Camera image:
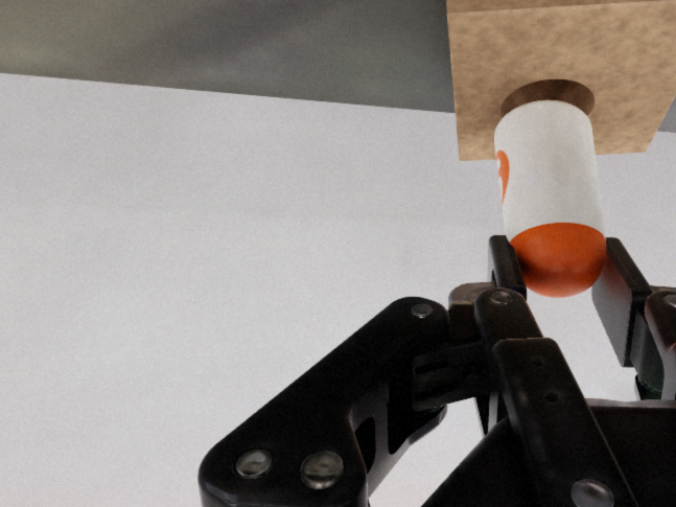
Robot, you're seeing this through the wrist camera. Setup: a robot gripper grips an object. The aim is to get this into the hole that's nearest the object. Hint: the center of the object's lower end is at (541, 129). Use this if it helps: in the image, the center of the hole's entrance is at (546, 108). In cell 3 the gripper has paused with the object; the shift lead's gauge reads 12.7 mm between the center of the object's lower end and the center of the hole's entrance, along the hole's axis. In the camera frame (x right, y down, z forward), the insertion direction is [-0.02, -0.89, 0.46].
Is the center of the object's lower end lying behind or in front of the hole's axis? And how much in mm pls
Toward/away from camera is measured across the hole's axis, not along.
6 mm in front

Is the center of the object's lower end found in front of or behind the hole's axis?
in front

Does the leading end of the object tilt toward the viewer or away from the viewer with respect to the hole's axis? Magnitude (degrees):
9° away

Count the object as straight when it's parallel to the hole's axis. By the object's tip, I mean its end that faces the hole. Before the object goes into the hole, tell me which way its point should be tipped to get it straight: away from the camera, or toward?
Toward
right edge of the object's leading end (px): (589, 123)
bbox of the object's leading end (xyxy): [495, 97, 589, 158]
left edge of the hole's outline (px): (500, 114)
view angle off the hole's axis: 56°
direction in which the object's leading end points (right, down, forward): [0.01, -0.81, 0.59]
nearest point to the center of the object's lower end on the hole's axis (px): (550, 137)
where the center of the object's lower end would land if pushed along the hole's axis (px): (538, 100)
